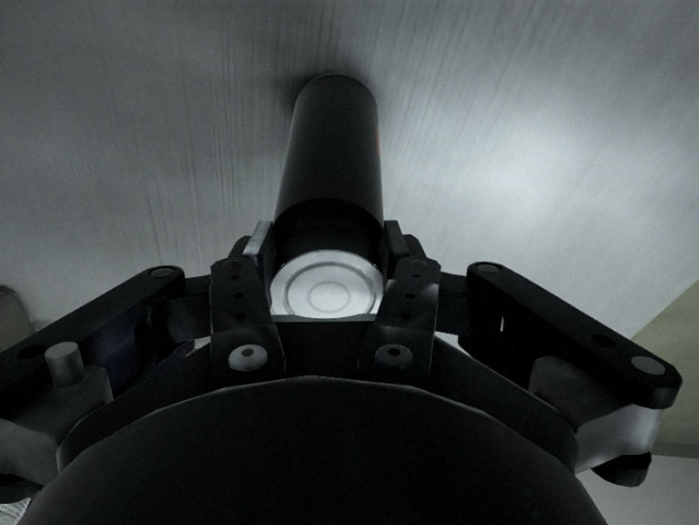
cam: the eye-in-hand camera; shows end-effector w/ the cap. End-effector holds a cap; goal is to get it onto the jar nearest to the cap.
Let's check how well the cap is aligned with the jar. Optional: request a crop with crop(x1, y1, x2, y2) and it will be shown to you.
crop(210, 140, 440, 370)
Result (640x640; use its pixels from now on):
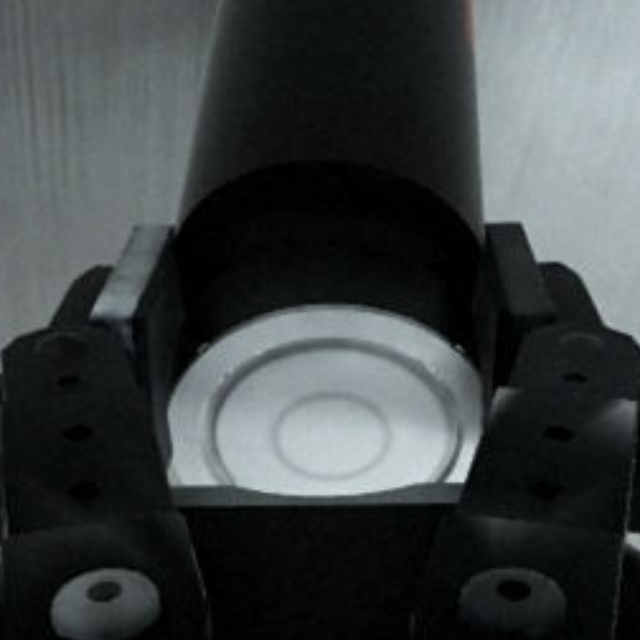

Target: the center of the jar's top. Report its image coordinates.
(328, 285)

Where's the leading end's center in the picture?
(330, 370)

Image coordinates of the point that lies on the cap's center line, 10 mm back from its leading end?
(331, 422)

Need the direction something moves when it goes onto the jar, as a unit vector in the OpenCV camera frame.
[0.02, -0.74, 0.67]

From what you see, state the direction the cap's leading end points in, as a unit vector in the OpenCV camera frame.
[-0.04, -0.64, 0.77]

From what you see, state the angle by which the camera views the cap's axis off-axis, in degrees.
41 deg

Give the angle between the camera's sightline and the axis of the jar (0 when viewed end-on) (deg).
45 deg

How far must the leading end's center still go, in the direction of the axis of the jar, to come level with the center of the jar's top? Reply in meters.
0.005 m

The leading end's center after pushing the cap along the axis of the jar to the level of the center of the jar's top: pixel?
(333, 339)

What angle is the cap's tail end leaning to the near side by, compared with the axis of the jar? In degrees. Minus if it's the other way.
8

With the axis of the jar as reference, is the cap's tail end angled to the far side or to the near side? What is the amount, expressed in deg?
Near side, 8 deg

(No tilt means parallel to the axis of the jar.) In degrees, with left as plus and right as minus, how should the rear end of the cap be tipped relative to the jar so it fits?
+3°

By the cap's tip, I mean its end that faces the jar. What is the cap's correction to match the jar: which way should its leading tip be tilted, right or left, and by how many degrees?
Right, 3 degrees

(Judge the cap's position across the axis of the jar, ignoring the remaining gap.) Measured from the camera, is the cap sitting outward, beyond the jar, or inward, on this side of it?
Outward

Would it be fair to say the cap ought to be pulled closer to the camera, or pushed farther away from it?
pulled
